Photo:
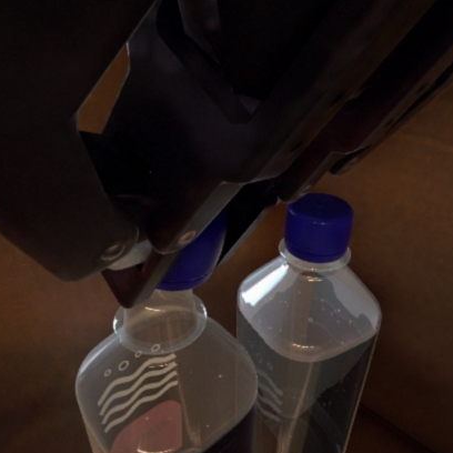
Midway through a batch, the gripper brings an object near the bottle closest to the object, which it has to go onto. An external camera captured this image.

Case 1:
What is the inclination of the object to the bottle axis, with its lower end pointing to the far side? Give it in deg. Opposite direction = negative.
9.3

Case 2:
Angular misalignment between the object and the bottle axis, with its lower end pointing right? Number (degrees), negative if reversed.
-10.8

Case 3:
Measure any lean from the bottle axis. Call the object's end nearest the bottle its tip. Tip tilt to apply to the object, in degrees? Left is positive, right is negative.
-10.8°

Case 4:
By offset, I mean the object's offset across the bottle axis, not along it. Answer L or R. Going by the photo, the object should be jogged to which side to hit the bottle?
L

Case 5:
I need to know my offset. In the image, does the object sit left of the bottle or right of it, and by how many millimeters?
Right of it, 4.9 mm

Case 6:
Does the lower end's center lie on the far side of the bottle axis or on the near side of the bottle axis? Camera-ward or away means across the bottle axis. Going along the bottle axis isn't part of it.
Near side

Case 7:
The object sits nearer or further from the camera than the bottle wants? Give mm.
Nearer, 3.9 mm.
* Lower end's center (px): [169, 259]
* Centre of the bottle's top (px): [156, 276]
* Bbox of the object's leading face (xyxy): [123, 231, 213, 293]
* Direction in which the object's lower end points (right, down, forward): [-0.23, 0.78, 0.58]
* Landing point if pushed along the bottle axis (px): [171, 281]
